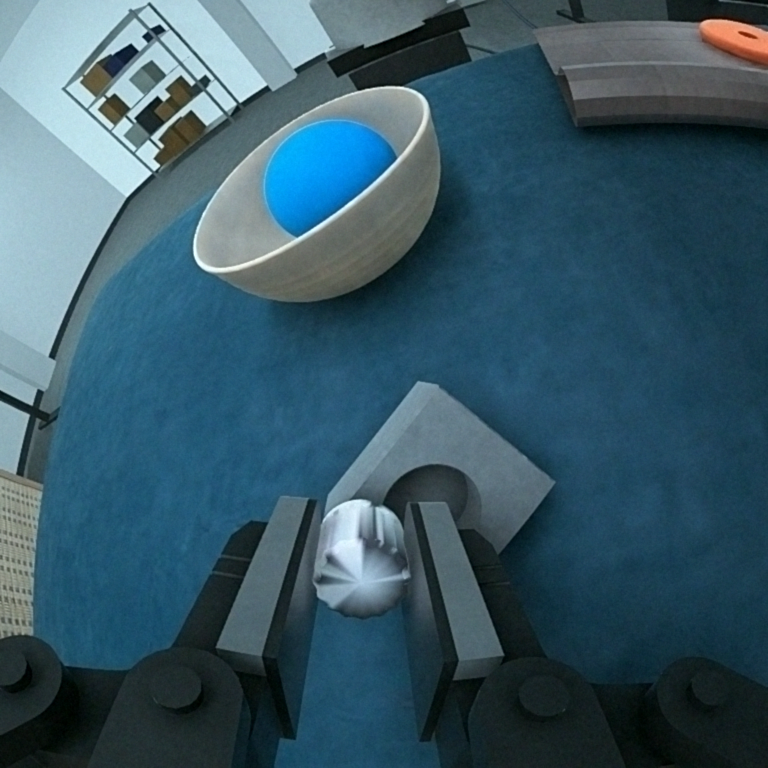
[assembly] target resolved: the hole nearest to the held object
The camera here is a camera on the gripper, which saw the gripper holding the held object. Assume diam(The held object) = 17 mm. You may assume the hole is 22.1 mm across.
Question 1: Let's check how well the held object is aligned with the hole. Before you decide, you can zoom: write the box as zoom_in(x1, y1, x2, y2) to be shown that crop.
zoom_in(100, 318, 550, 768)
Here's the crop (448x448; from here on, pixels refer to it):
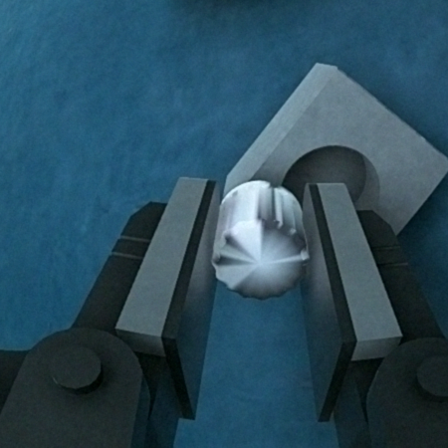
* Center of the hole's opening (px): (331, 194)
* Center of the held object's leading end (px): (260, 220)
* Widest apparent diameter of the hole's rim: 102 px
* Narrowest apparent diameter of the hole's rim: 91 px
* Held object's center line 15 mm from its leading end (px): (260, 255)
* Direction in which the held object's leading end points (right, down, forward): [-0.06, 0.00, 1.00]
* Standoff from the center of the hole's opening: 5.6 mm
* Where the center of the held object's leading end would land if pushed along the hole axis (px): (259, 209)
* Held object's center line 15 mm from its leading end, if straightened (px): (262, 257)

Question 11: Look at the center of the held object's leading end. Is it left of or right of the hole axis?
Left

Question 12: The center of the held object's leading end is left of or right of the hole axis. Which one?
Left

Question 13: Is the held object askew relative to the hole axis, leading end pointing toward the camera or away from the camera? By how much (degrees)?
Away, 2.1°

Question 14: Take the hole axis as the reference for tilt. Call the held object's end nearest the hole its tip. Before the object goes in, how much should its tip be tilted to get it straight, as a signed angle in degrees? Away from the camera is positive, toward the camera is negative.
-2.1°
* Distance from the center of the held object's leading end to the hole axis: 15.6 mm
